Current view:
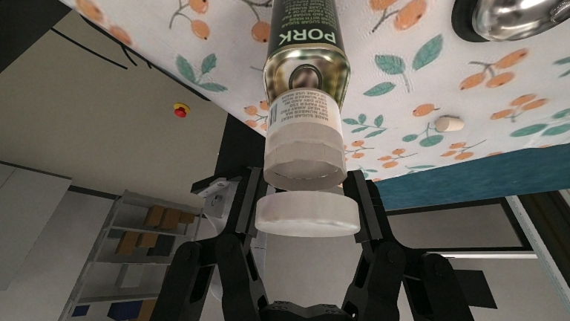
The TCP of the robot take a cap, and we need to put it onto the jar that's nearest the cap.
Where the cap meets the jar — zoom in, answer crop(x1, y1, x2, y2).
crop(230, 90, 410, 270)
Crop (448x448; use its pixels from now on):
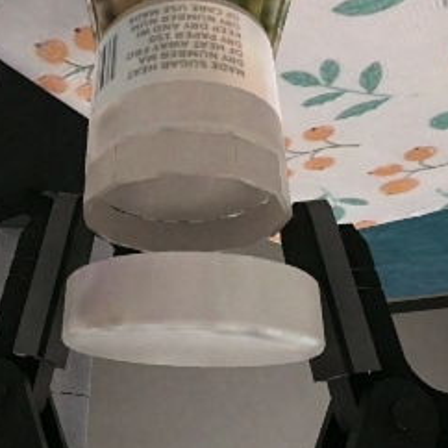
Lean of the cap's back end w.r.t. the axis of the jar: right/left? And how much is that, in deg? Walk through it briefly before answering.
Leading end at (189, 291)
10 mm back along its center line: (189, 337)
If it were straight, that would be at (190, 337)
The difference has a component of 0.6 px left
At about 4.67 px/mm, that's 0.6 / 4.67 = 0.1 mm
Its back end leans asin(0.1 / 10) = 1° that way, so its leading end points right
Answer: Left, 1 degree
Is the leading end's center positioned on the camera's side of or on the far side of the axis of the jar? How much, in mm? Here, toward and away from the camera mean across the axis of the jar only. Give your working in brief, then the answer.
Leading end at (189, 291), jar at (184, 220)
Gap along the axis ≈ 15.7 mm
Pushed straight on, it lands at (187, 226)
Its miss has a component of 5.5 px away from the camera
Scale that way ≈ 1.65 px/mm
Offset = 5.5 / 1.65 = 3.3 mm
Answer: Far side, 3.3 mm
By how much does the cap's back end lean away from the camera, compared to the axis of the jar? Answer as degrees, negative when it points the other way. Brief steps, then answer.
Leading end at (189, 291)
10 mm back along its center line: (189, 337)
If it were straight, that would be at (190, 337)
The difference has a component of 0.1 px away from the camera
At about 0.86 px/mm, that's 0.1 / 0.86 = 0.1 mm
Its back end leans asin(0.1 / 10) = 1° that way, so its leading end points towards the camera
Answer: +1
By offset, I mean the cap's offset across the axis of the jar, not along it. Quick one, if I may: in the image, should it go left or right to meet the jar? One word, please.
left
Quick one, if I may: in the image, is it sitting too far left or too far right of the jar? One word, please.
right
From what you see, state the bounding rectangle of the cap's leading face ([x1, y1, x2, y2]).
[66, 250, 318, 316]
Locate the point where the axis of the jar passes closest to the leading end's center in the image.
(186, 286)
